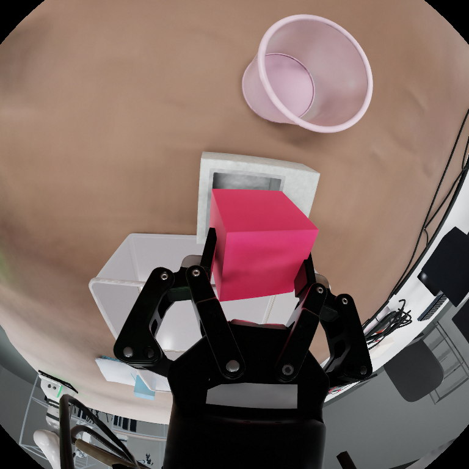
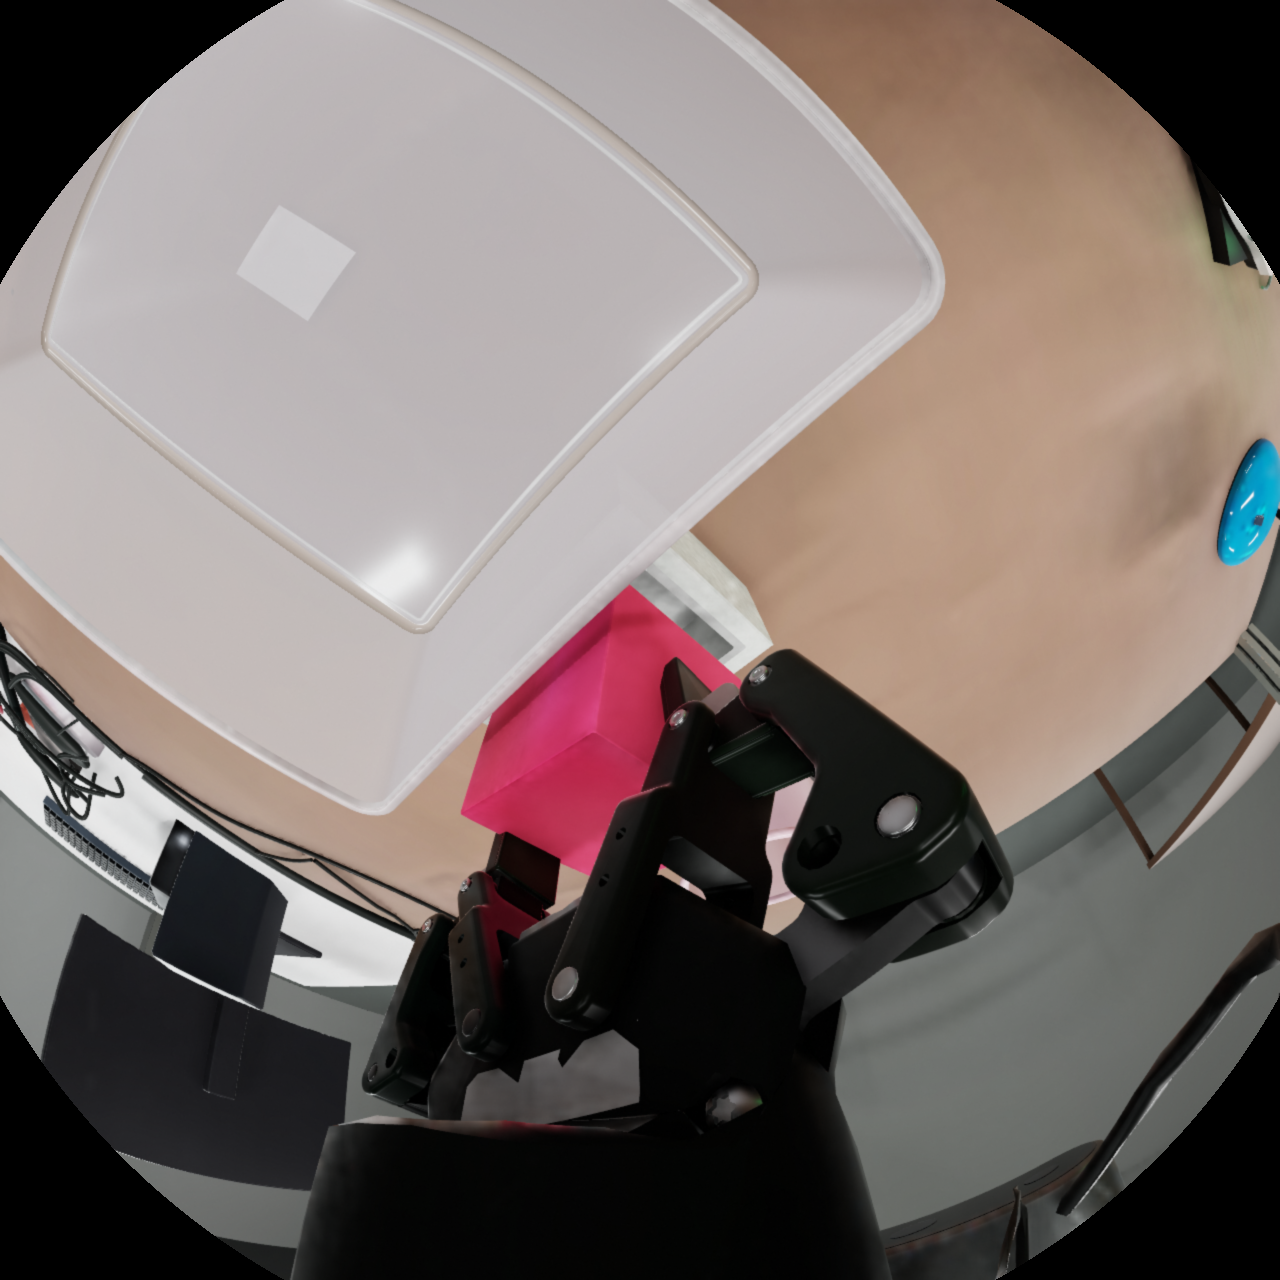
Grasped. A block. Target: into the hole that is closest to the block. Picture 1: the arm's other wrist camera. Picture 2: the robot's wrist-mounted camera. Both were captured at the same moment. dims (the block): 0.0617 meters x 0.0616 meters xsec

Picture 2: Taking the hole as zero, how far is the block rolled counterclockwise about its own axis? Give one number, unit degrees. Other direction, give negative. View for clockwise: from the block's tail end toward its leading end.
1
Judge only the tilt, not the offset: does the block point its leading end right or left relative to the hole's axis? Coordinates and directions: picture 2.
right
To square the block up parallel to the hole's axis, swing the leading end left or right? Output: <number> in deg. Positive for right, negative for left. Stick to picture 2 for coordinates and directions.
-8
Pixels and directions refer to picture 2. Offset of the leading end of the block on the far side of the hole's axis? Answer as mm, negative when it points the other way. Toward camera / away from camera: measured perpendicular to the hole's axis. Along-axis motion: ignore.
-5.6
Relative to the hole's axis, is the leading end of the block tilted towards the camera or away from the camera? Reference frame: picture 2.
towards
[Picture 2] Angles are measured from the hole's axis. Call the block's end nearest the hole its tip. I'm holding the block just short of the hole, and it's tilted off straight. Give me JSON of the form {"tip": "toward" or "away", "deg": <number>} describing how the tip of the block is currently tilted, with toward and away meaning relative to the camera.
{"tip": "toward", "deg": 2}
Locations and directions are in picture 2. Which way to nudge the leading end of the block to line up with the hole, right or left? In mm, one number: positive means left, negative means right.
-1.2
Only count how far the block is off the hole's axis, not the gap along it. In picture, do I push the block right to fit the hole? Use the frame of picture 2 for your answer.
Yes
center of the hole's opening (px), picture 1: (244, 207)
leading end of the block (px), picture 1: (243, 221)
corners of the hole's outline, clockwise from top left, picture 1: (213, 172), (281, 179), (269, 237), (208, 234)
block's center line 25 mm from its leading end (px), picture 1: (251, 237)
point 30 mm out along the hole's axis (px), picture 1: (249, 221)
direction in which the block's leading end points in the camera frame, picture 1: [-0.22, -0.57, 0.79]
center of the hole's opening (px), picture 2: (623, 652)
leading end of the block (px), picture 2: (621, 676)
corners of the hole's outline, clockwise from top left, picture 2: (509, 657), (622, 550), (734, 647), (624, 729)
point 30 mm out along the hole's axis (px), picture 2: (628, 706)
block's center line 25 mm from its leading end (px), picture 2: (615, 729)
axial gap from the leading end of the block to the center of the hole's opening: 20.0 mm
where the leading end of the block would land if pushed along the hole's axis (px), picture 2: (619, 641)
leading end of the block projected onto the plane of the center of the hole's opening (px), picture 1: (240, 211)
